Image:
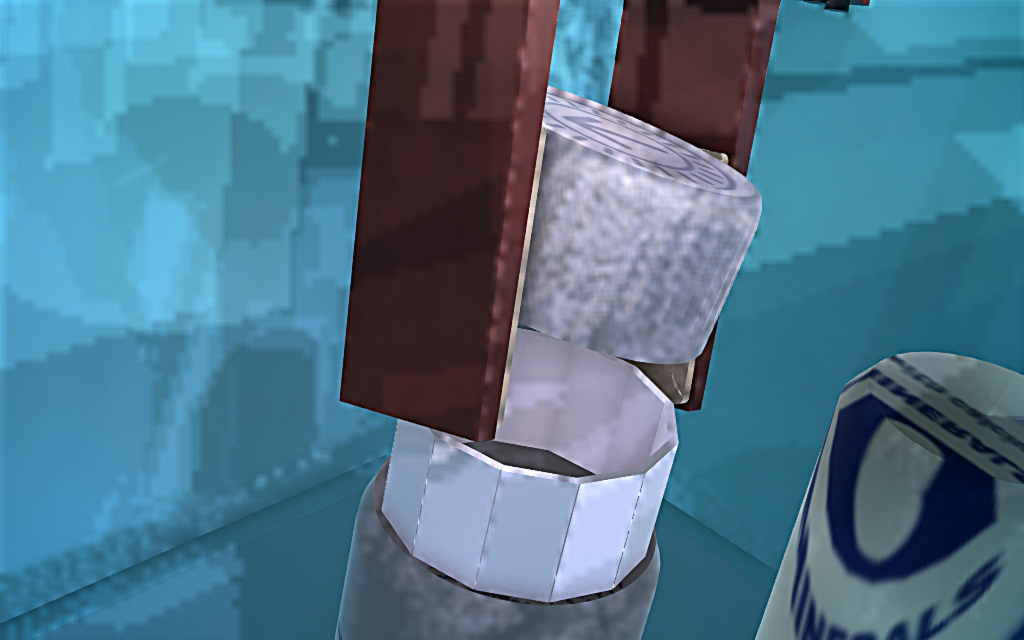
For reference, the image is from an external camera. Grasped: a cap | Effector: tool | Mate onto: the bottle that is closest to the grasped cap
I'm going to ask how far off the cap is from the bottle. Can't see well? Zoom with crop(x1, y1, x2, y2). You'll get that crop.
crop(290, 80, 780, 570)
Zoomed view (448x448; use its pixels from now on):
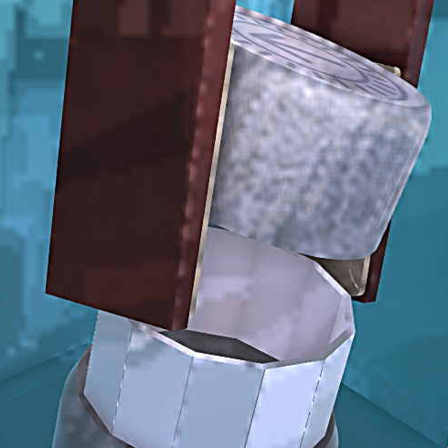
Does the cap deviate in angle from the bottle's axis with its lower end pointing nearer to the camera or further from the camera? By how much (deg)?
12° nearer
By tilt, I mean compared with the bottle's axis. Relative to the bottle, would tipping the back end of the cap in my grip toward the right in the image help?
No
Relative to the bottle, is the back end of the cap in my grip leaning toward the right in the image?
Yes
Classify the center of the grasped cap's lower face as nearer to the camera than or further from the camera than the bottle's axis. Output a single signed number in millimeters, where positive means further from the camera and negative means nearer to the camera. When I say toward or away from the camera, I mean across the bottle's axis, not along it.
7
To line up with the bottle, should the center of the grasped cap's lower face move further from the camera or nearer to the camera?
Nearer
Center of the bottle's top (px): (230, 291)
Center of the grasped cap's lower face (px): (239, 189)
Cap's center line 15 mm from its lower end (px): (275, 102)
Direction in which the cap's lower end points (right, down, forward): [-0.37, 0.89, 0.28]
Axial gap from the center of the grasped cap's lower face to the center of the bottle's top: 14 mm
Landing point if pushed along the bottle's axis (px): (221, 266)
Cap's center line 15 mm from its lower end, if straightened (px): (259, 103)
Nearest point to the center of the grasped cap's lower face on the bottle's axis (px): (248, 212)
